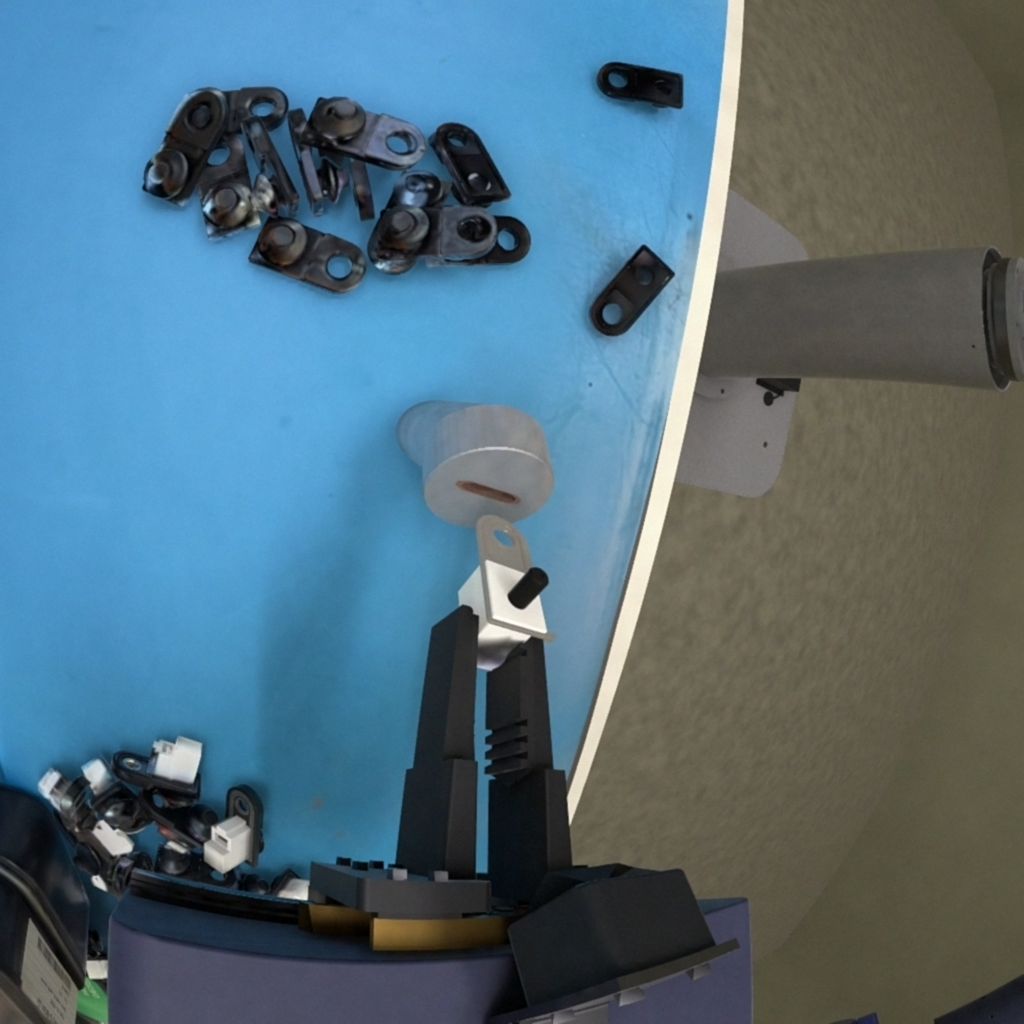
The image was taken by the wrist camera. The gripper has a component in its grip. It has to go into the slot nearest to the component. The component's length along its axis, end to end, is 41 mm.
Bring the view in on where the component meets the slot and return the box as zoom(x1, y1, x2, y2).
zoom(370, 440, 630, 700)
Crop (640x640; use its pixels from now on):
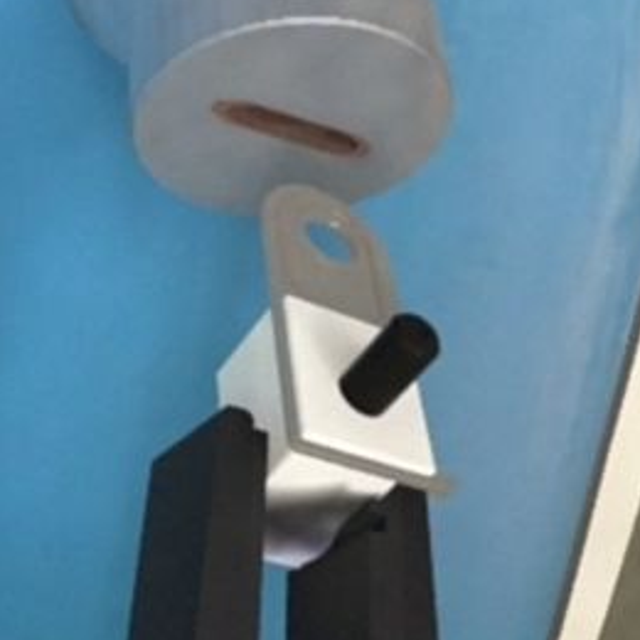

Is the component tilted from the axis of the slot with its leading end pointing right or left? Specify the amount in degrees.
1.3 deg left

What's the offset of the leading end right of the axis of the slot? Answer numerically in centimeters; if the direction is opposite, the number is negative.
0.2

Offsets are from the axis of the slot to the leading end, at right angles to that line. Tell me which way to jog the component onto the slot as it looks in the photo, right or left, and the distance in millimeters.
Left, 2 millimeters

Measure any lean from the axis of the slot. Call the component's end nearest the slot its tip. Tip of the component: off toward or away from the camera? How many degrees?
Away, 15.6°

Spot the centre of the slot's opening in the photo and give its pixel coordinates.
(293, 129)

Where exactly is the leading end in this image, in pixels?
(318, 192)

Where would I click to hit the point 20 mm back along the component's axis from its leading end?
(339, 314)

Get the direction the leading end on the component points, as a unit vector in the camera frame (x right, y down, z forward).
[-0.13, -0.64, 0.76]

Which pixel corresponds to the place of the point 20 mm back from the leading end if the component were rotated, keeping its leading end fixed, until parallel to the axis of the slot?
(338, 344)

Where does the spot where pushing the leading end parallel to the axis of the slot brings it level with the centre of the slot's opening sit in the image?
(310, 126)
